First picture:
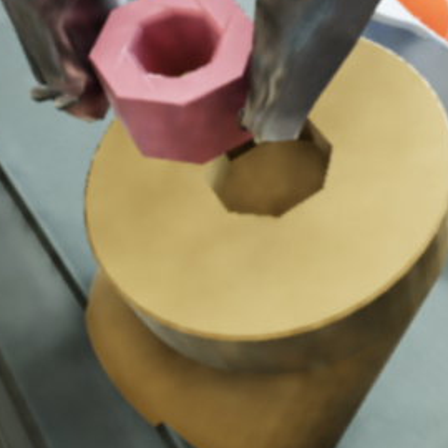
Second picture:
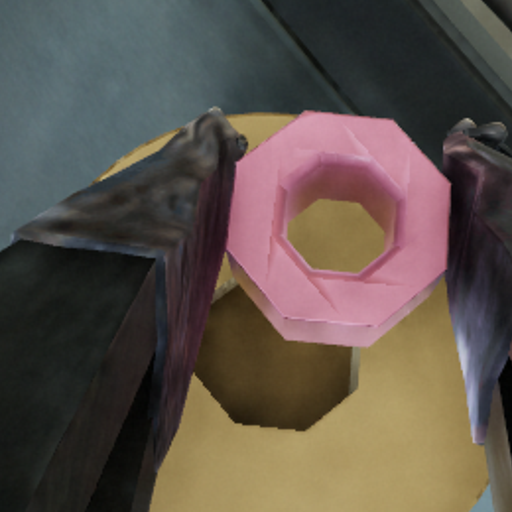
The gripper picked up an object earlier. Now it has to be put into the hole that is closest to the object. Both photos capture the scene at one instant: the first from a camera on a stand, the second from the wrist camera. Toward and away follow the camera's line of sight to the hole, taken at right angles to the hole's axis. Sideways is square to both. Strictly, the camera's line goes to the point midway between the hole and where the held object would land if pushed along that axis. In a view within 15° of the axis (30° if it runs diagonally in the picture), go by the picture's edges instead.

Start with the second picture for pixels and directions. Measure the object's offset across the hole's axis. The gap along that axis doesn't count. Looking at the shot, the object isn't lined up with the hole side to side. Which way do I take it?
Left

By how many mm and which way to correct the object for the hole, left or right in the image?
4 mm left

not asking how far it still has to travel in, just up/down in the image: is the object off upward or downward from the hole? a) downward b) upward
b

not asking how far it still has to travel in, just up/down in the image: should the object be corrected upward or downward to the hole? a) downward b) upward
a

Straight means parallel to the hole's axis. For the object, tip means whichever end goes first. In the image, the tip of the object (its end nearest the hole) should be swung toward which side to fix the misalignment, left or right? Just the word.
left

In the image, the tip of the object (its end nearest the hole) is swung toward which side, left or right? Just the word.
right
